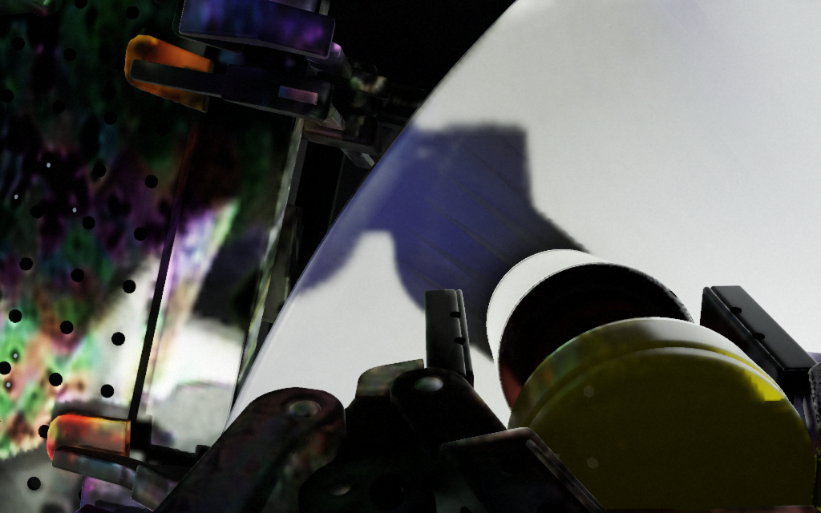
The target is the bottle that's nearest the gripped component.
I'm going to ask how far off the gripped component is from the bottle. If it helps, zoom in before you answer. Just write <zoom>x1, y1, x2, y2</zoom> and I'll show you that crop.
<zoom>331, 23, 821, 513</zoom>
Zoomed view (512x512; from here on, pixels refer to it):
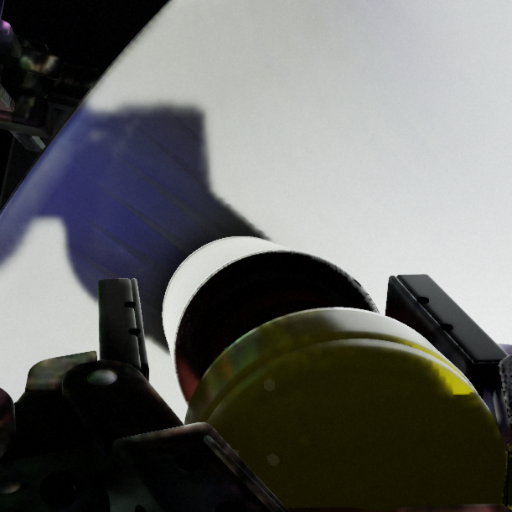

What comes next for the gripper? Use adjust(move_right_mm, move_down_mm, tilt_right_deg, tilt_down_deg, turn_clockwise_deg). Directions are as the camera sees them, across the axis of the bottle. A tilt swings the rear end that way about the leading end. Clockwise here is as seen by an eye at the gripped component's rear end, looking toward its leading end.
adjust(7.9, 3.3, -3, -16, 0)

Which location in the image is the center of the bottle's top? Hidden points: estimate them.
(300, 377)

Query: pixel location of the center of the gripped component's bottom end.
(322, 436)

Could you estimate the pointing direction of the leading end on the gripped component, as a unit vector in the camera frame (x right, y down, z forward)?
[0.00, -0.32, 0.95]

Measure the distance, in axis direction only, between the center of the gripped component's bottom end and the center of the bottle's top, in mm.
57.6

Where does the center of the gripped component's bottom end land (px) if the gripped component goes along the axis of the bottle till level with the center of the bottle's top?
(262, 361)

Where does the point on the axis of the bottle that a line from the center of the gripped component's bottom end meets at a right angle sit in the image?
(378, 460)
